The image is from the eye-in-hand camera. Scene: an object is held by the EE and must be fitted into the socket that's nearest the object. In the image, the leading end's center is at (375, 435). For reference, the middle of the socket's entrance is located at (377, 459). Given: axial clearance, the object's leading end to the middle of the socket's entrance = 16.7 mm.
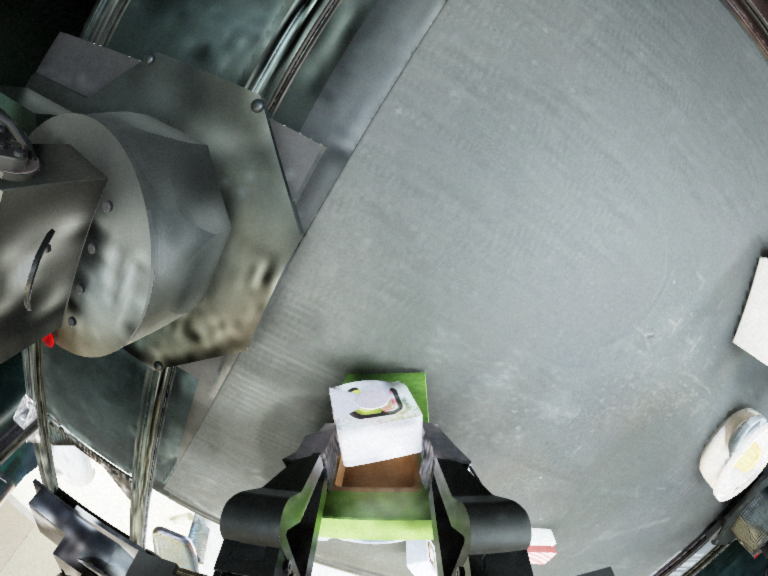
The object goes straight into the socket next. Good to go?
Not yet. Roll the object 17° clockwise, as seen from its back end. Then slide it straight in.
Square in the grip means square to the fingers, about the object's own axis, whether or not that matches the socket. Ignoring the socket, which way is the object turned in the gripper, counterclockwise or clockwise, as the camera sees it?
It's turned counterclockwise in the gripper.
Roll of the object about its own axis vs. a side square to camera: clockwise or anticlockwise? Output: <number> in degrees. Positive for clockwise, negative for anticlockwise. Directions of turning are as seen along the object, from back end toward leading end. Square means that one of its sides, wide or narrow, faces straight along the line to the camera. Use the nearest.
-9
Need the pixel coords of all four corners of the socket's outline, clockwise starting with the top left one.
(346, 434), (414, 433), (414, 487), (334, 486)
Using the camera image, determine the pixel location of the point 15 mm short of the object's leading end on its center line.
(373, 411)
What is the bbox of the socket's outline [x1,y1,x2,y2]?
[334, 433, 414, 487]
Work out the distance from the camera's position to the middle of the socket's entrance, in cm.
19.8 cm
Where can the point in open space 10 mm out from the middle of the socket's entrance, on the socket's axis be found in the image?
(375, 445)
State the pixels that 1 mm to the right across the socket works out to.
1.9
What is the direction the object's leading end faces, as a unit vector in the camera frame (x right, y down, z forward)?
[0.06, 0.95, 0.30]
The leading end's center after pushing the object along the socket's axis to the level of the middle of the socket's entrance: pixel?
(377, 458)
